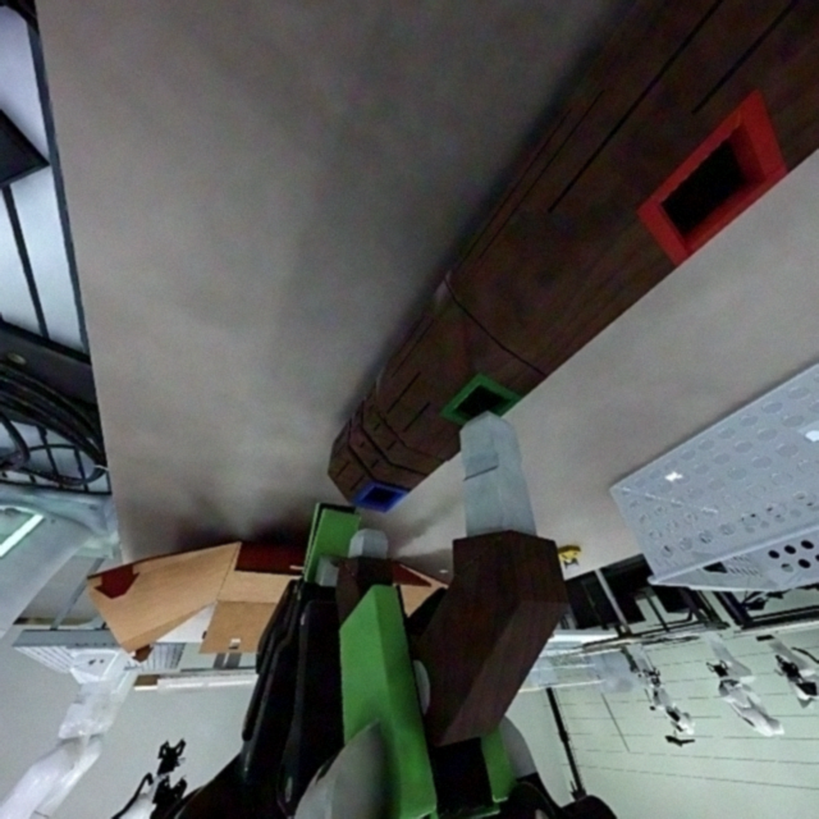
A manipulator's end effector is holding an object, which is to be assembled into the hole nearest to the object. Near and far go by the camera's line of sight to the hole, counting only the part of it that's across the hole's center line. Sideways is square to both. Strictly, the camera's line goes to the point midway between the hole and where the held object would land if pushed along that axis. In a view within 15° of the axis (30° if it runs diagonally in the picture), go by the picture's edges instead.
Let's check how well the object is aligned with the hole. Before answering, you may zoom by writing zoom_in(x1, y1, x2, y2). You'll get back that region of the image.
zoom_in(330, 300, 620, 590)
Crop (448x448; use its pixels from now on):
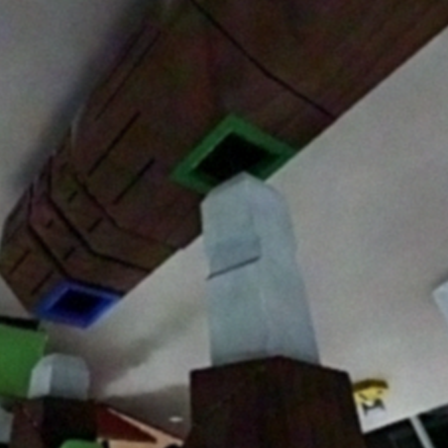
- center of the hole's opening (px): (232, 165)
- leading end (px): (241, 187)
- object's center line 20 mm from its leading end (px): (254, 283)
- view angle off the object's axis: 58°
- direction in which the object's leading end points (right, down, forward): [0.05, -0.82, 0.57]
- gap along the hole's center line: 10.4 mm
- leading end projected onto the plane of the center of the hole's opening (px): (228, 153)
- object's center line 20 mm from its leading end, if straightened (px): (274, 273)
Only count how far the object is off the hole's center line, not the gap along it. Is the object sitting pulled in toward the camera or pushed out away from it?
Pulled in toward the camera, 4.0 mm.
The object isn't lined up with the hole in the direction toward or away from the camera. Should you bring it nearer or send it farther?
Farther
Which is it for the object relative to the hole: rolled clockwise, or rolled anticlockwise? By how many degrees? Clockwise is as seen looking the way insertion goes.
1° clockwise
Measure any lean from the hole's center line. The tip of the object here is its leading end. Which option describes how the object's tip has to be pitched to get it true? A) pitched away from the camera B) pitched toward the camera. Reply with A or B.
A
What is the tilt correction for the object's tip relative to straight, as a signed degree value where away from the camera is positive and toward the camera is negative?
+8°
